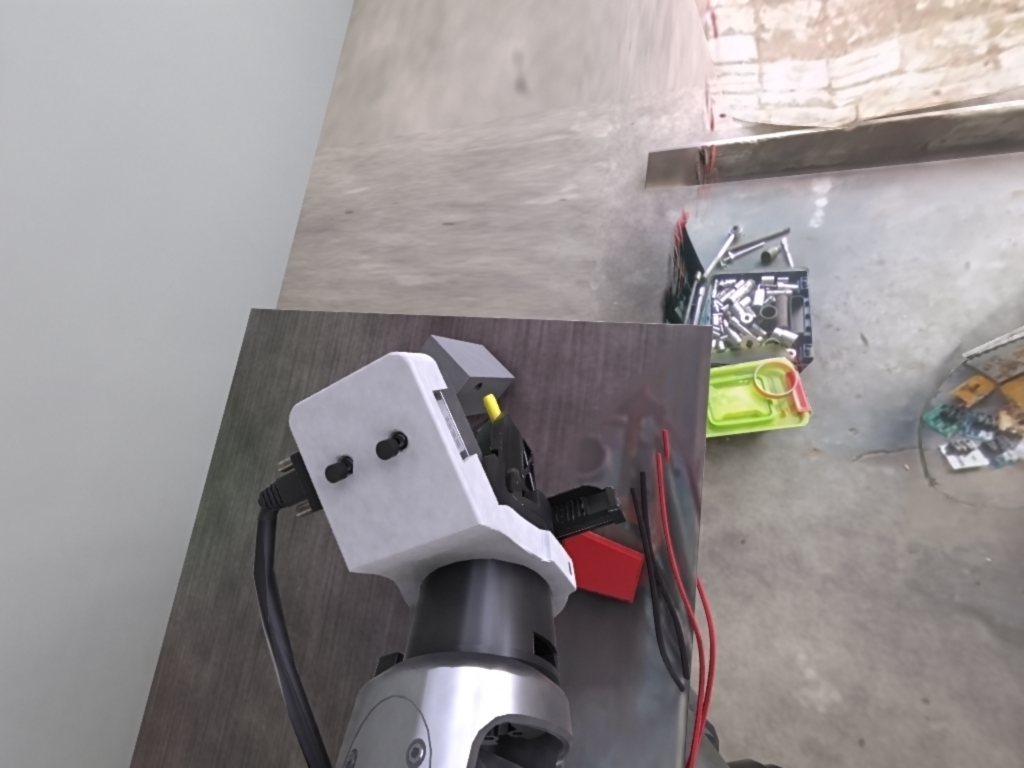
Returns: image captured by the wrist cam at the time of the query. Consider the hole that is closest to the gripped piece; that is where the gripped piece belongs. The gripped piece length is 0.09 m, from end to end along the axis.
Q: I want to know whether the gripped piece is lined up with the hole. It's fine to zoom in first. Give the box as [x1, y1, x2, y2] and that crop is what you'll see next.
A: [440, 360, 540, 460]
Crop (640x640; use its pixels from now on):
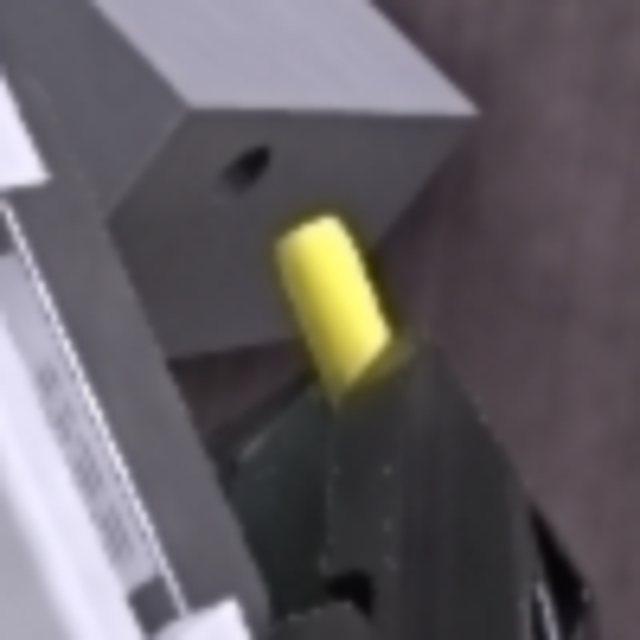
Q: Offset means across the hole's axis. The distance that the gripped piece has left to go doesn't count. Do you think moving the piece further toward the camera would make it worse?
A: Yes
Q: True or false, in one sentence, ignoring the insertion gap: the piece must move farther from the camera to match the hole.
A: True, it must move farther from the camera.
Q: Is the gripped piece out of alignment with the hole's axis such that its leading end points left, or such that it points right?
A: right
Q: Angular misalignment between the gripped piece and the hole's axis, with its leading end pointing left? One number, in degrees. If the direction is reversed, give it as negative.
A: -21
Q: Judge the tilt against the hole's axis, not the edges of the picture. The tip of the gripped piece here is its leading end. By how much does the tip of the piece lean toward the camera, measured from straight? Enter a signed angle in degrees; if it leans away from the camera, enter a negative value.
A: 10°
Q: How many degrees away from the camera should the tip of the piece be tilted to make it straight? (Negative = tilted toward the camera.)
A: 10°
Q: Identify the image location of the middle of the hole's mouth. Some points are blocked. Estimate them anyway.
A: (240, 175)
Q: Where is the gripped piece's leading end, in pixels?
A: (306, 231)
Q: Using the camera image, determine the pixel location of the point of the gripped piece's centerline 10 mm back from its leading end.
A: (340, 317)
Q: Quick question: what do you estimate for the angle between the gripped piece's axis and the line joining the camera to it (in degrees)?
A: 80°
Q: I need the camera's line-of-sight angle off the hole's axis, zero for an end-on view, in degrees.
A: 67°
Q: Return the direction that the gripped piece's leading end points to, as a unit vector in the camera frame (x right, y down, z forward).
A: [-0.37, -0.91, 0.18]
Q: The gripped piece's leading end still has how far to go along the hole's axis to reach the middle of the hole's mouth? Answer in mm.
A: 14.9 mm
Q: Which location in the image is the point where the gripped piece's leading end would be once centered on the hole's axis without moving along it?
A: (323, 264)
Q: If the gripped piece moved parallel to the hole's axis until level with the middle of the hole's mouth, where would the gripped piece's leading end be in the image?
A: (219, 138)
